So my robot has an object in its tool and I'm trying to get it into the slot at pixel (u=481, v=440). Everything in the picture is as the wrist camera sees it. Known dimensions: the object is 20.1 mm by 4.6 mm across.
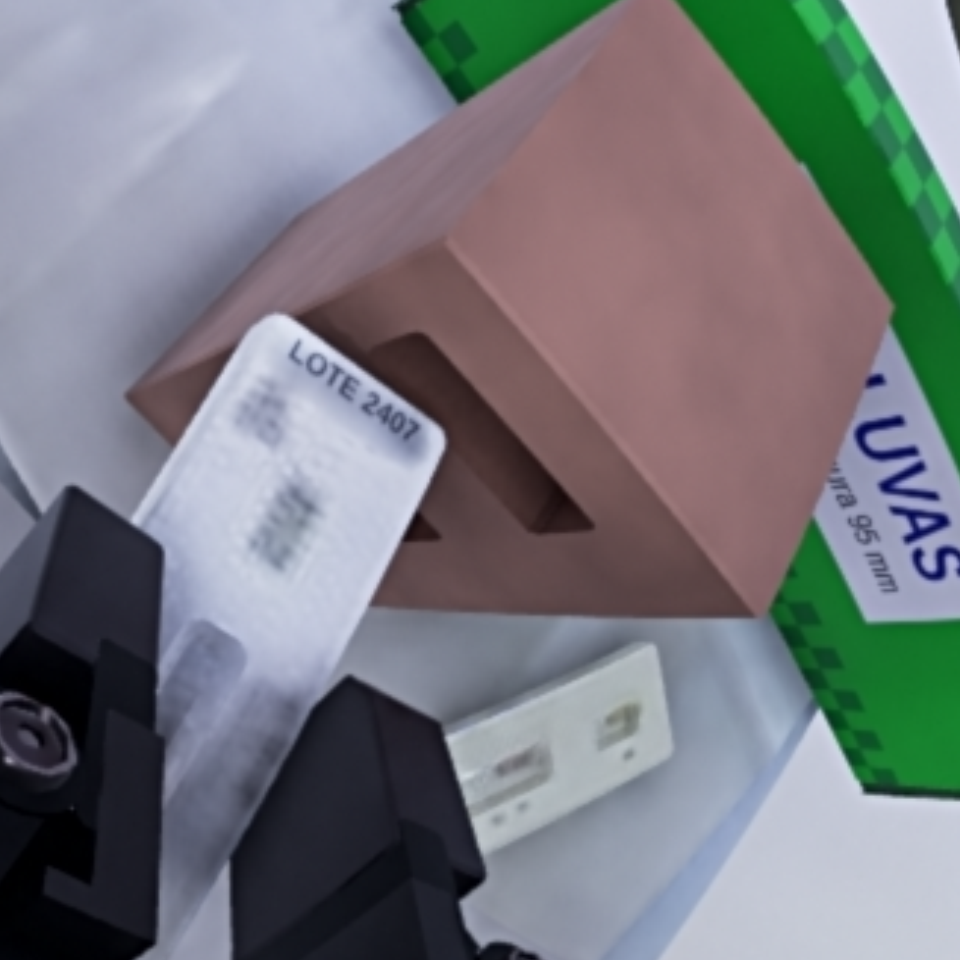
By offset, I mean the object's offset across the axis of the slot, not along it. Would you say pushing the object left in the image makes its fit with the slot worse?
Yes
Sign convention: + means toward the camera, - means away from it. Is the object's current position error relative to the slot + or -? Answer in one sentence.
The error is +.
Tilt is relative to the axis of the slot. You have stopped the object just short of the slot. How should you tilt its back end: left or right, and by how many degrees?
Left, 10°
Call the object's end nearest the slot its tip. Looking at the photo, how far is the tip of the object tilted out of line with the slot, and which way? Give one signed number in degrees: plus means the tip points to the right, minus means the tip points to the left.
-10°
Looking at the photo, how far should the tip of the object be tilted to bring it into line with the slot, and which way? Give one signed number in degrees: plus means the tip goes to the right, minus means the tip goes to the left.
10°
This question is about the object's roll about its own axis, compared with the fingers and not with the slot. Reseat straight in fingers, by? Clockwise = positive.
+6°
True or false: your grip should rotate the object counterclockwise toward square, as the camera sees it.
False
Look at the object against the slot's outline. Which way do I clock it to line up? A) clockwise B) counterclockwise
A
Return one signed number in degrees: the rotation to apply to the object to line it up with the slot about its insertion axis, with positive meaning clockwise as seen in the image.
4
